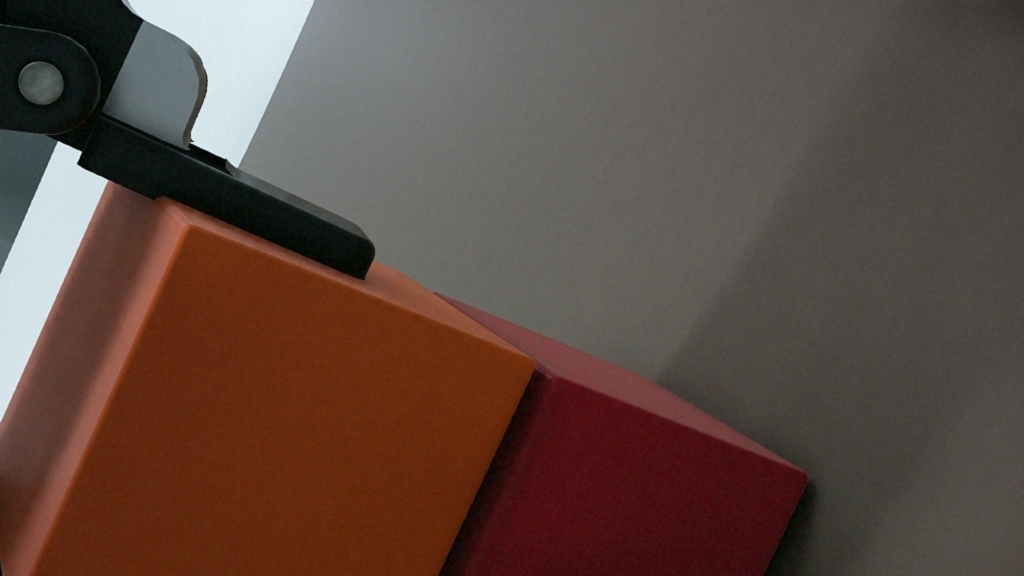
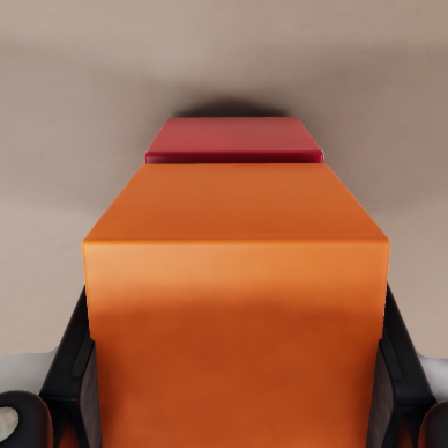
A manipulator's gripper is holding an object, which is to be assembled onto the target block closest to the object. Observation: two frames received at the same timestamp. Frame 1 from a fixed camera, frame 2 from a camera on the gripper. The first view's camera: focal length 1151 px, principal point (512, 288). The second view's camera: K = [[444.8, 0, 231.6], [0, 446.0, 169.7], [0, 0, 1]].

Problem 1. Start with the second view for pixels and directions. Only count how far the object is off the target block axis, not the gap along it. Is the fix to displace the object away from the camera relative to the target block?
No
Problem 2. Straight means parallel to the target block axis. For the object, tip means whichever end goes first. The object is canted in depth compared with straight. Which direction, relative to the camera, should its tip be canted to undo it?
Toward the camera
